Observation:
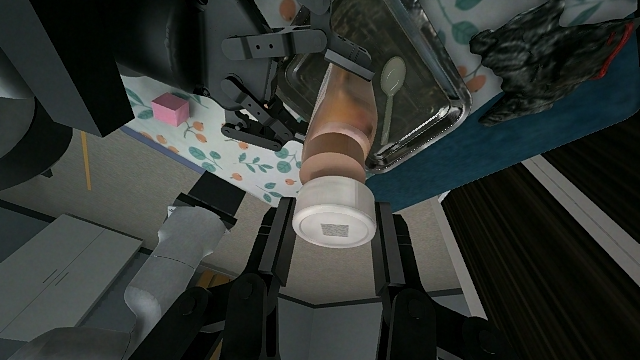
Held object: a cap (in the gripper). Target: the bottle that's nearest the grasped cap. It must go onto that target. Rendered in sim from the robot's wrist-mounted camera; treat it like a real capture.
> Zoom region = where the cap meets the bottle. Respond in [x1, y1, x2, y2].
[270, 100, 410, 240]
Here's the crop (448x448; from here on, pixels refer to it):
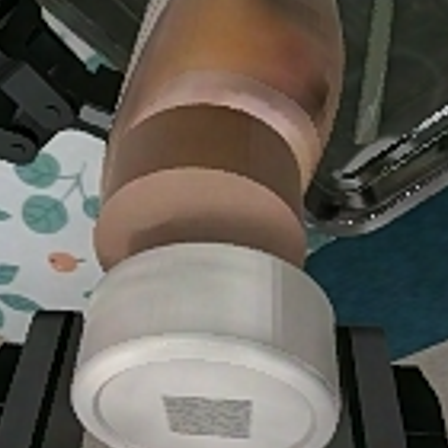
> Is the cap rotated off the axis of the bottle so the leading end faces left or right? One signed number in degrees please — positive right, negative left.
-1
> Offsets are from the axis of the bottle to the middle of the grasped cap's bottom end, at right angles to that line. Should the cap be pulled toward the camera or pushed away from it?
pulled
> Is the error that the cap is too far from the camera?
Yes
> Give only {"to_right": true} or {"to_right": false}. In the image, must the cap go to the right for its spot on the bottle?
{"to_right": false}
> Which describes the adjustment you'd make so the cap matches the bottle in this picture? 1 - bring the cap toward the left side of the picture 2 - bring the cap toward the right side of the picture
1
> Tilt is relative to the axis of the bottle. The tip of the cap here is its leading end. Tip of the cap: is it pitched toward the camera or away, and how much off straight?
Toward, 2°
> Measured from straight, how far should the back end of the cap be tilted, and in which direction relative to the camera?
2°, toward the camera
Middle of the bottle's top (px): [198, 253]
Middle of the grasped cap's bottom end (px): [208, 324]
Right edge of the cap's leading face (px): [331, 335]
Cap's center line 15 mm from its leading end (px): [203, 403]
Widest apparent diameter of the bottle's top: 214 px
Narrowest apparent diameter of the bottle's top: 150 px
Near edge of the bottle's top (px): [204, 167]
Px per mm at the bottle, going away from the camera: 4.1
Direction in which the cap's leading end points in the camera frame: [0.11, -0.74, 0.67]
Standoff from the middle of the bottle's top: 9.3 mm
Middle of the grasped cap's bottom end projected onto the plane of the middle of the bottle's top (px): [212, 283]
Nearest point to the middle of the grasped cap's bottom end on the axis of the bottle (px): [193, 294]
